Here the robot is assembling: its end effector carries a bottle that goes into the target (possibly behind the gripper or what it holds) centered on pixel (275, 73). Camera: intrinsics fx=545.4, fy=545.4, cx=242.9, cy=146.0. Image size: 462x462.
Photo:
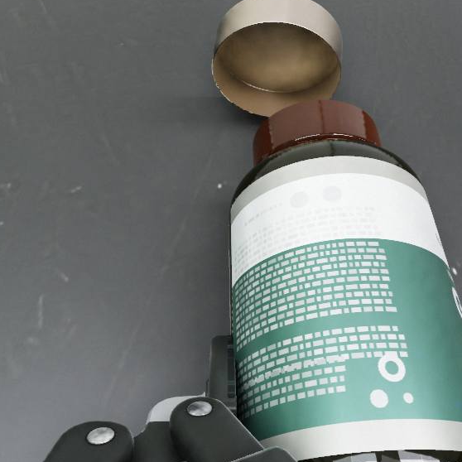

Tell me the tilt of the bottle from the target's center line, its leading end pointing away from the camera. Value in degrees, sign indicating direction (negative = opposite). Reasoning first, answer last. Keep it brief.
If it were straight, the bottle would be seen about 50° from end-on
It's seen about 49° from end-on
Its back end leans 50 - 49 = 1° toward the camera, so its leading end points away from the camera
Answer: 1

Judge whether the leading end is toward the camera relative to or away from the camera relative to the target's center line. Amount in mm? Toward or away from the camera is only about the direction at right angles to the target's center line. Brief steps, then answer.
Leading end at (314, 145), target at (275, 73)
Gap along the axis ≈ 35.9 mm
Pushed straight in, it lands at (316, 77)
Its miss has a component of 1.1 px away from the camera
Scale that way ≈ 1.83 px/mm
Offset = 1.1 / 1.83 = 0.6 mm
Answer: away, 0.6 mm

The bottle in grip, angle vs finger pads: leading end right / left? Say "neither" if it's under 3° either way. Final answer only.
neither

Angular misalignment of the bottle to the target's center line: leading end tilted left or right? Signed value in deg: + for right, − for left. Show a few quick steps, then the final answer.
Leading end at (314, 145)
50 mm back along its center line: (334, 268)
If it were straight, that would be at (311, 270)
The difference has a component of 23.0 px right
At about 3.33 px/mm, that's 23.0 / 3.33 = 6.9 mm
Its back end leans asin(6.9 / 50) = 8° that way, so its leading end points left
Answer: -8
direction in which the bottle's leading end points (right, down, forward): [-0.03, -0.75, 0.66]
